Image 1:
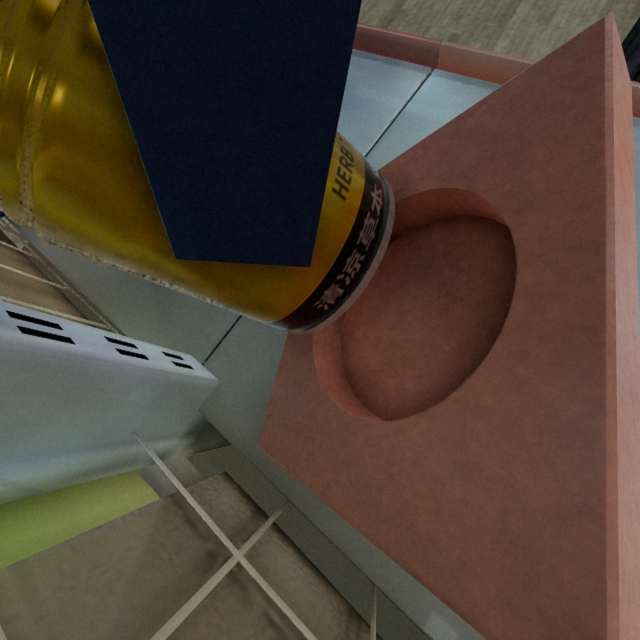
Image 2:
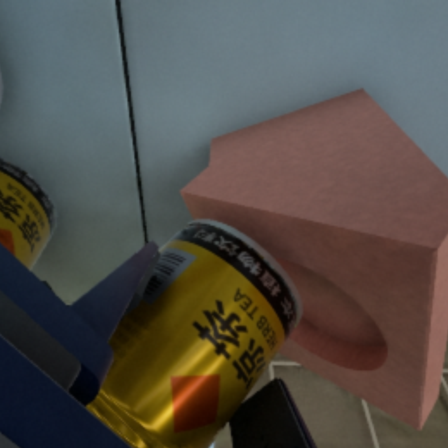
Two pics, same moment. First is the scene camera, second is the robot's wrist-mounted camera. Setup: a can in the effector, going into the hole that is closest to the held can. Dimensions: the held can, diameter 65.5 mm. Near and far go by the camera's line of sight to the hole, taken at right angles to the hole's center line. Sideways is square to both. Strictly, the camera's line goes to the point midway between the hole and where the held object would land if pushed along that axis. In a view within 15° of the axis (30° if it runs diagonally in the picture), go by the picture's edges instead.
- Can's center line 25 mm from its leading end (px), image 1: (267, 218)
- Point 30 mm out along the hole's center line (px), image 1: (297, 252)
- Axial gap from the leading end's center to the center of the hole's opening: 6.5 mm
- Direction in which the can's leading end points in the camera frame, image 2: [0.62, -0.68, 0.39]
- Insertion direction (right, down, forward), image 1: [0.79, 0.32, 0.52]
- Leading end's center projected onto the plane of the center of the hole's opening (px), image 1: (336, 261)

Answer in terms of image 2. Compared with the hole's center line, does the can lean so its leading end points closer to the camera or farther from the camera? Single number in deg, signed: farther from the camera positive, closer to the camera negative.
+2

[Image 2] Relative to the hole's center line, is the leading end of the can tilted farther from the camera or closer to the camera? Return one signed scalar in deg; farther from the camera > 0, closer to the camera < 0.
+2

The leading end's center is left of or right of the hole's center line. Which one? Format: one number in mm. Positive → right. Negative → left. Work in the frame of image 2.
-34.4
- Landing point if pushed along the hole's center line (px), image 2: (247, 267)
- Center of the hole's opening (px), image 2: (308, 316)
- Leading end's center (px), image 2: (238, 277)

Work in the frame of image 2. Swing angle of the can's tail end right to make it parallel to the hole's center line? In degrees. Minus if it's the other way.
-2

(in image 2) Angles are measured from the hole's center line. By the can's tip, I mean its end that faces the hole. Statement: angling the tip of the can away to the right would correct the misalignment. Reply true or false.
true
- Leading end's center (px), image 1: (324, 253)
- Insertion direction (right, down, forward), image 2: [0.64, -0.68, 0.36]
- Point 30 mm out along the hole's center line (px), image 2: (267, 370)
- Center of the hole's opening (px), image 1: (382, 298)
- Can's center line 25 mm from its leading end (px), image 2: (202, 318)
